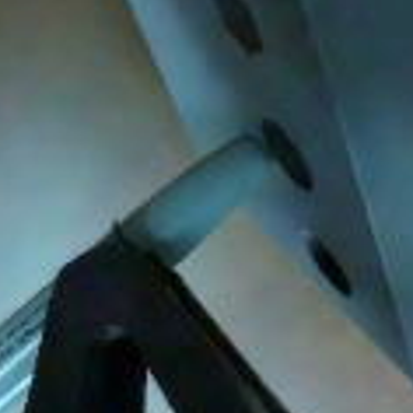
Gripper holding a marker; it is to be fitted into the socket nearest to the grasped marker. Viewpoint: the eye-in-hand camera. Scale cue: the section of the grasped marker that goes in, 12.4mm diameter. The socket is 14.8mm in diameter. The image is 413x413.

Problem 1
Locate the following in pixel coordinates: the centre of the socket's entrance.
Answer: (286, 154)
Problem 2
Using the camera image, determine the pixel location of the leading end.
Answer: (261, 146)
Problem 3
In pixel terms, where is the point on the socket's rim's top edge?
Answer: (262, 119)
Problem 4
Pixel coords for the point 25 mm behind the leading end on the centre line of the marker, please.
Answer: (155, 238)
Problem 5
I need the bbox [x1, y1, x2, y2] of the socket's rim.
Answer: [261, 118, 312, 190]
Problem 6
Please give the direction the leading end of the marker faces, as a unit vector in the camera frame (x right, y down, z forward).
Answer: [0.75, -0.66, -0.03]
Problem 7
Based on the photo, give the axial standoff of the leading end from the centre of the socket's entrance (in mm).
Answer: 3
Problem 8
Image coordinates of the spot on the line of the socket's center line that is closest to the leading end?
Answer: (273, 162)
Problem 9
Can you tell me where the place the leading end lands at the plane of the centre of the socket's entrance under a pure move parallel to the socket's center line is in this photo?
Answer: (274, 138)
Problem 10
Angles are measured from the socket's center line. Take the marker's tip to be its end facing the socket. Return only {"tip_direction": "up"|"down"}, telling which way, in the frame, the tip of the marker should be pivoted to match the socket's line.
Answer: {"tip_direction": "down"}
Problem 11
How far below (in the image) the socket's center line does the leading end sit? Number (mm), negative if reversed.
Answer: -3
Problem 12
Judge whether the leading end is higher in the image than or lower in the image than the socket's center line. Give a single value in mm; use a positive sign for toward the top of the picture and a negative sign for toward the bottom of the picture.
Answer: 3
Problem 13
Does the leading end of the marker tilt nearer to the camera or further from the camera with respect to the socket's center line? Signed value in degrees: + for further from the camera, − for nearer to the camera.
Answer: -14
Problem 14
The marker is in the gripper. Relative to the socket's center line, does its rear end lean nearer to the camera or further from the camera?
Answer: further
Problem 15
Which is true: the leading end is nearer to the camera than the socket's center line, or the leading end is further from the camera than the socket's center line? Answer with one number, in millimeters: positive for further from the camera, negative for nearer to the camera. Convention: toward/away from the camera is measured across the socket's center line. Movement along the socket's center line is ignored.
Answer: 0
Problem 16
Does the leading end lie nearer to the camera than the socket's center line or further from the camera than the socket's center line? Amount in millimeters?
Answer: 0 mm
